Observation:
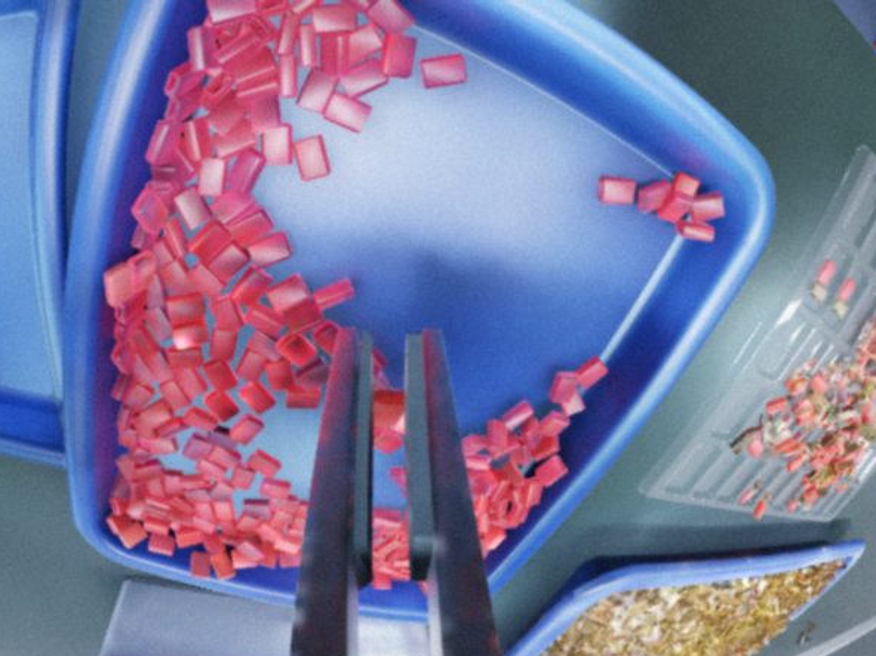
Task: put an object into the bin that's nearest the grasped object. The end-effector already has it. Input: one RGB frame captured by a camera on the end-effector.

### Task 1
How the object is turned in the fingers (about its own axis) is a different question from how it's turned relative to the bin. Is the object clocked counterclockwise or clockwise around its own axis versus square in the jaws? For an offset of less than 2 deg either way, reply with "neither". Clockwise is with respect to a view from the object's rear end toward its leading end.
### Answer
Clockwise
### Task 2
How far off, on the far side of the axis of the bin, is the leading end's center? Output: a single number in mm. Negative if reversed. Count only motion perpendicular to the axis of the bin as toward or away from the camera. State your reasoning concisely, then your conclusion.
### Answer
Leading end at (386, 399), bin at (368, 412)
Gap along the axis ≈ 23.3 mm
Pushed straight in, it lands at (381, 347)
Its miss has a component of 64.3 px closer to the camera
Scale that way ≈ 2.93 px/mm
Offset = 64.3 / 2.93 = 21.9 mm
Final answer: -21.9
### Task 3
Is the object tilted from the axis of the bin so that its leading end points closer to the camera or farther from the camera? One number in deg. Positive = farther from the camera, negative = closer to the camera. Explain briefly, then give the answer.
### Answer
Leading end at (386, 399)
10 mm back along its center line: (386, 439)
If it were straight, that would be at (389, 427)
The difference has a component of 14.3 px farther from the camera
At about 3.48 px/mm, that's 14.3 / 3.48 = 4.1 mm
Its rear end leans asin(4.1 / 10) = 24° that way, so its leading end points closer to the camera
Final answer: -24
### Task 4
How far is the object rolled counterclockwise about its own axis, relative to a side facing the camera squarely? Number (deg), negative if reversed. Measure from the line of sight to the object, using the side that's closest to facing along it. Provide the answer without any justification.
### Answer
-13
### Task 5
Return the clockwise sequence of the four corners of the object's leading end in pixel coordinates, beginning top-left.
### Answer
(374, 385), (409, 389), (397, 411), (364, 408)
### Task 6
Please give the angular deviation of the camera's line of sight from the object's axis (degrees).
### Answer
61
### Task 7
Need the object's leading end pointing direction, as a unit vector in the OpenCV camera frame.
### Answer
[-0.05, -0.83, 0.55]
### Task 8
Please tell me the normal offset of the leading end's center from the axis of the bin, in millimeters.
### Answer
22.5
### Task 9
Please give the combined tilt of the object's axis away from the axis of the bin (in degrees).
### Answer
25
